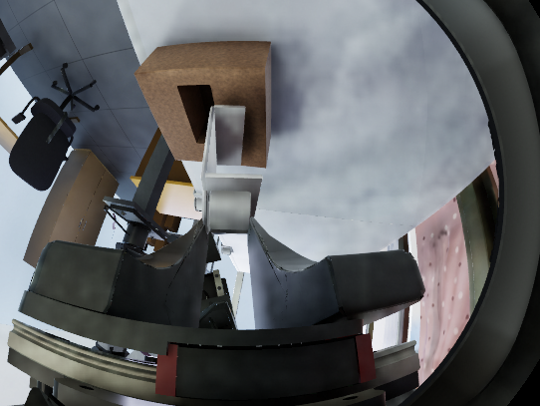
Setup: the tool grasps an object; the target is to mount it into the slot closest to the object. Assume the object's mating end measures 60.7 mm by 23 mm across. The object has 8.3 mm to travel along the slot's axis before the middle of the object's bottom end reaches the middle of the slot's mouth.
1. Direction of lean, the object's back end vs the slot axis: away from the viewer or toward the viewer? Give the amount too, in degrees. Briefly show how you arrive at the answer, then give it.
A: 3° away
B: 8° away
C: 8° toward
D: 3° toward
Leading end at [227, 137]
50 mm back along its center line: [224, 193]
If it were straight, that would be at [211, 195]
The difference has a component of 4.8 px toward the viewer
At about 0.71 px/mm, that's 4.8 / 0.71 = 6.8 mm
Its back end leans asin(6.8 / 50) = 8° that way, so its leading end points away from the viewer
So: C
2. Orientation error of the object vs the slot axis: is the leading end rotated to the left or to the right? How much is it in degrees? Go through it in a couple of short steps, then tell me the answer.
Leading end at [227, 137]
50 mm back along its center line: [224, 193]
If it were straight, that would be at [211, 195]
The difference has a component of 11.5 px to the right
At about 1.58 px/mm, that's 11.5 / 1.58 = 7.3 mm
Its back end leans asin(7.3 / 50) = 8° that way, so its leading end points to the left
So: Left, 8°
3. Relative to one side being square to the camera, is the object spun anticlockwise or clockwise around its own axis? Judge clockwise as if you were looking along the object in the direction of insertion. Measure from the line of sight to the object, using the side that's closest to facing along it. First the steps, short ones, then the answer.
Across its leading end, its midline runs from [212, 137] to [242, 137]
Square to the camera, that would run from [212, 136] to [242, 138]
So it's rolled about 2° anticlockwise
So: Anticlockwise
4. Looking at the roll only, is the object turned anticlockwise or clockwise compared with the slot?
Clockwise
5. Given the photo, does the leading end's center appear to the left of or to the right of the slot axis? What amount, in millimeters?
Right, 23.0 mm
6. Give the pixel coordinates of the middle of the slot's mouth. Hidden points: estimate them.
[202, 117]
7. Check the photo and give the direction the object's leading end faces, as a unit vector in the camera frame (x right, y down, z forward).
[-0.01, -0.83, 0.56]
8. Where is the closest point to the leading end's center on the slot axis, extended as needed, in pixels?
[199, 125]
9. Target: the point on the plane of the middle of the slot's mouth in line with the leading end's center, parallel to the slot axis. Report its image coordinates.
[230, 129]
